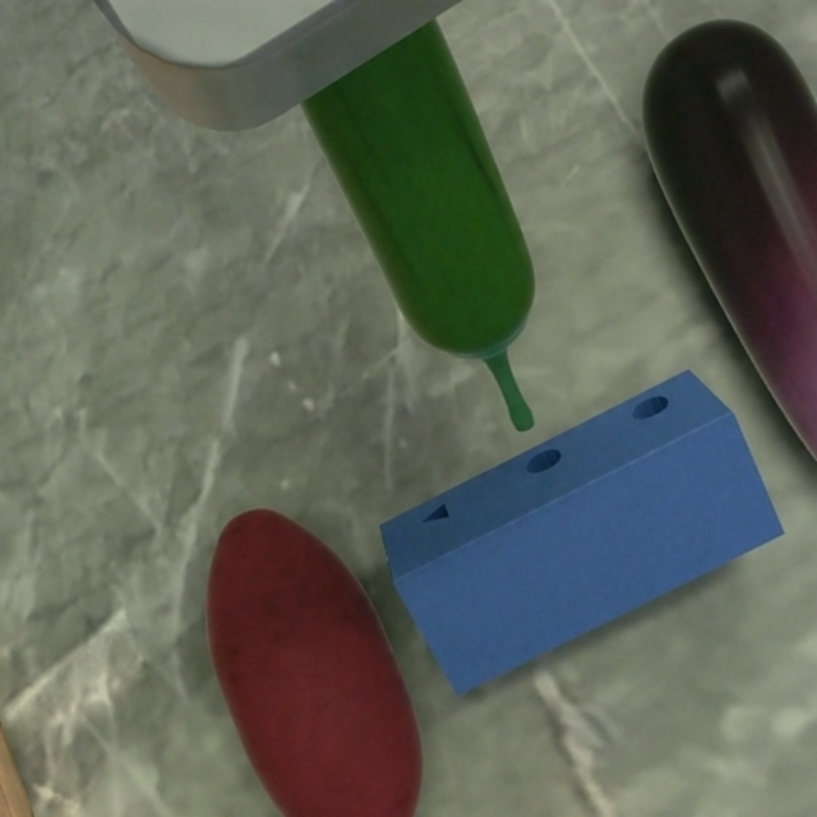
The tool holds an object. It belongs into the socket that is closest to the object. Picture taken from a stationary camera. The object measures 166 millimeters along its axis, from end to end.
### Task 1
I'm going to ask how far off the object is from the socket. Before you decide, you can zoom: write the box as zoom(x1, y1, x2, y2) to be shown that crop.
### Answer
zoom(440, 340, 650, 550)
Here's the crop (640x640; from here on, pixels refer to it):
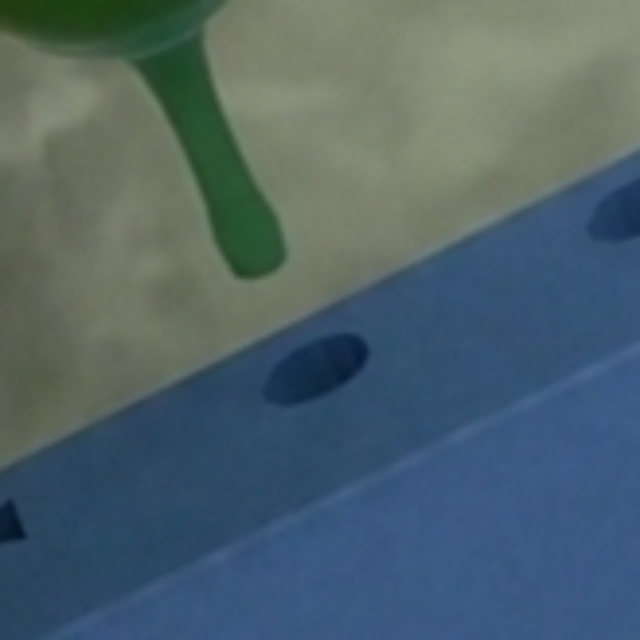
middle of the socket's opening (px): (316, 369)
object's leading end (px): (259, 260)
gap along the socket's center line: 11.9 mm
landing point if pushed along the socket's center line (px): (327, 397)
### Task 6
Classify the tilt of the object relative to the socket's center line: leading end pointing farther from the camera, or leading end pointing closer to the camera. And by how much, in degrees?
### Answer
15° farther
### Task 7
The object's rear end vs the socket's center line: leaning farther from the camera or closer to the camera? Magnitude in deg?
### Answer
15° closer
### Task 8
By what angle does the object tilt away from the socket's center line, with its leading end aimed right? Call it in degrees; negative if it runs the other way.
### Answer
-2
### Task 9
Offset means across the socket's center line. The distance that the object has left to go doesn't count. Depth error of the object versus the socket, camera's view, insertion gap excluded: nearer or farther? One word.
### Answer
nearer
